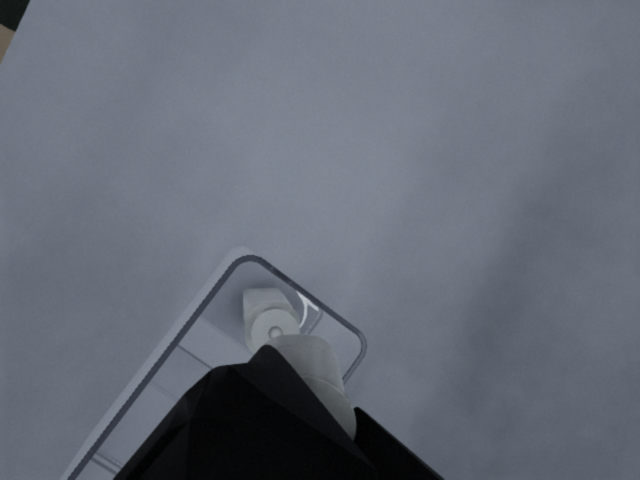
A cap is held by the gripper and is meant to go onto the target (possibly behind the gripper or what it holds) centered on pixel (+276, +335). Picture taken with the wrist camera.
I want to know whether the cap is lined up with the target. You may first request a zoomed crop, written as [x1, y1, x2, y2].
[230, 290, 370, 430]
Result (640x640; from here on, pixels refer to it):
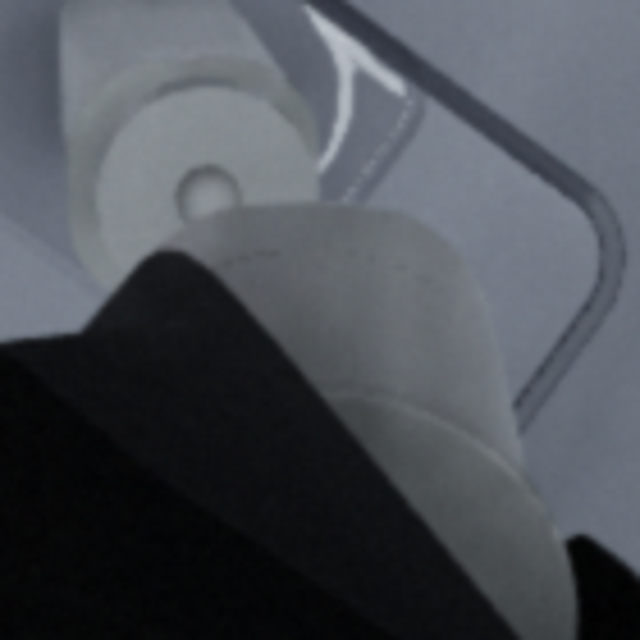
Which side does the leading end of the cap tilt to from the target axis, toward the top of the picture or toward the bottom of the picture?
Up
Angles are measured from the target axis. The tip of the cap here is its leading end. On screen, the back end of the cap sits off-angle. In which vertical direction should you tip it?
Up
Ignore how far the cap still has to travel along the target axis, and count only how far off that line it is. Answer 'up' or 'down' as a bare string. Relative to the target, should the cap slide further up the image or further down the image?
down
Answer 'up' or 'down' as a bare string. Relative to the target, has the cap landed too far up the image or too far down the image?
up
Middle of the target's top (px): (211, 206)
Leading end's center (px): (304, 373)
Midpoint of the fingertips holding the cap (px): (318, 485)
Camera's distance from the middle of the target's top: 19.9 cm
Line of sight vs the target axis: 13 degrees
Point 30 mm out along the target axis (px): (251, 293)
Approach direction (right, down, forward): [-0.18, -0.02, 0.98]
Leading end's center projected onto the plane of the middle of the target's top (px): (212, 186)
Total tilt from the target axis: 15 degrees
